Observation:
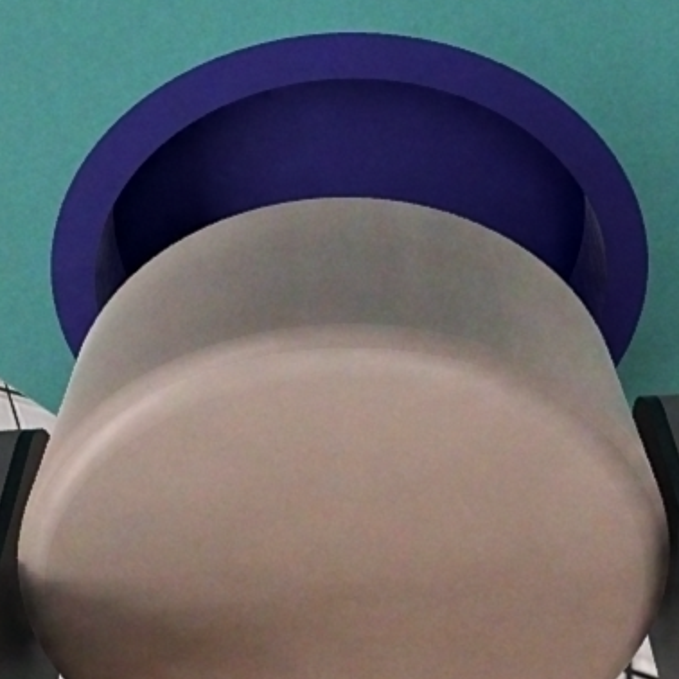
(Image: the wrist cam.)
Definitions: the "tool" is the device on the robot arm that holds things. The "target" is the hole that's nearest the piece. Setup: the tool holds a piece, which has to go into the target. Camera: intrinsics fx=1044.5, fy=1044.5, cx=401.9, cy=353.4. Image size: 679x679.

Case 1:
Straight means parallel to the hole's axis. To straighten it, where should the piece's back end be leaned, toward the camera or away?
It should be leaned away from the camera.
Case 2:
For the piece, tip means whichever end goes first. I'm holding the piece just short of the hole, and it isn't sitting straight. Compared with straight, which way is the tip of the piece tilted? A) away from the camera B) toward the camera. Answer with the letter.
A
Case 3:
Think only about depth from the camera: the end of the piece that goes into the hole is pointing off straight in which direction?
Away from the camera
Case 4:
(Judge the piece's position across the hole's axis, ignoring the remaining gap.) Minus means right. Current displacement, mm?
1 mm
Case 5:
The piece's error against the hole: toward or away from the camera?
Away
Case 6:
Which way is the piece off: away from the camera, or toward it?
away
